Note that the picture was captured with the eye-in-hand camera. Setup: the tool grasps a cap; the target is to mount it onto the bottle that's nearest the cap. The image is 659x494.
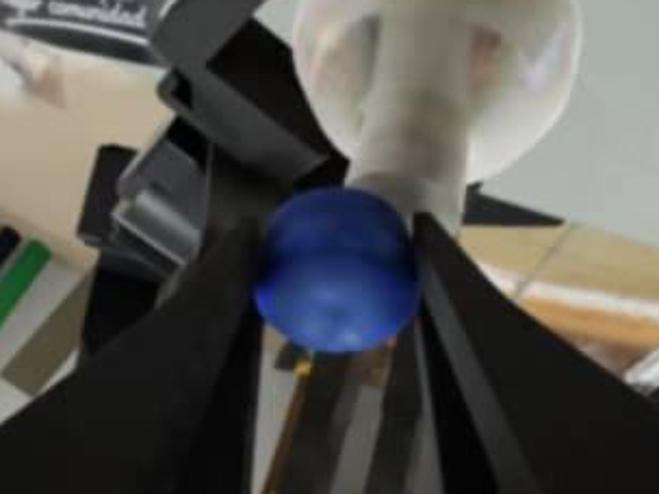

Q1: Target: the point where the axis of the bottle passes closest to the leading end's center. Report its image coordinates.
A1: (391, 251)

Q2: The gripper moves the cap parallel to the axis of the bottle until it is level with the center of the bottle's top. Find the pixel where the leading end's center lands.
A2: (347, 214)

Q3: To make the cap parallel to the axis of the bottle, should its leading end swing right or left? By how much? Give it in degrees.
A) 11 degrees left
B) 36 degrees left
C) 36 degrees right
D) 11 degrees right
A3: D

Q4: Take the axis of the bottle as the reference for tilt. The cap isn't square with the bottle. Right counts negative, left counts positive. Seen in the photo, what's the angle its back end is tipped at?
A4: -11°

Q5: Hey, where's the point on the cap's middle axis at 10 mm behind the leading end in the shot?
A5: (337, 283)

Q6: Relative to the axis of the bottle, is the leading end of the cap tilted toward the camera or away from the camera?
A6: away

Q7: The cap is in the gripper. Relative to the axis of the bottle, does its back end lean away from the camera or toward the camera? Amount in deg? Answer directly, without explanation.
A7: 20 degrees toward

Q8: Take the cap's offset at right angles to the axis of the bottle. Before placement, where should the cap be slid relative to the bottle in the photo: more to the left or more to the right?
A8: It should be slid more to the right.

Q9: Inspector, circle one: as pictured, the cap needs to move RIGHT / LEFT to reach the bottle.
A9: Right

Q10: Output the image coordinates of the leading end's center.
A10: (336, 249)

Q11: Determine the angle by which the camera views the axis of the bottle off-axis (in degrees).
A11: 51

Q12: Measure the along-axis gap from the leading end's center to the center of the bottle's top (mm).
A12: 8.9

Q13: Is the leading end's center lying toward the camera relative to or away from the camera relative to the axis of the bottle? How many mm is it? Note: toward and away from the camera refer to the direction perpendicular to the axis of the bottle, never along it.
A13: 4.1 mm away

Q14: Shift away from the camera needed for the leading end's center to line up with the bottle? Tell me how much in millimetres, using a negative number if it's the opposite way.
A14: -4.1

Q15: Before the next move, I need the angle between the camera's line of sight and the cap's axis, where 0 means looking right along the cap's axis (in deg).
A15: 37

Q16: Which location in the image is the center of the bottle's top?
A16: (399, 214)

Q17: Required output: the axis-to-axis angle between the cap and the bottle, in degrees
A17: 23
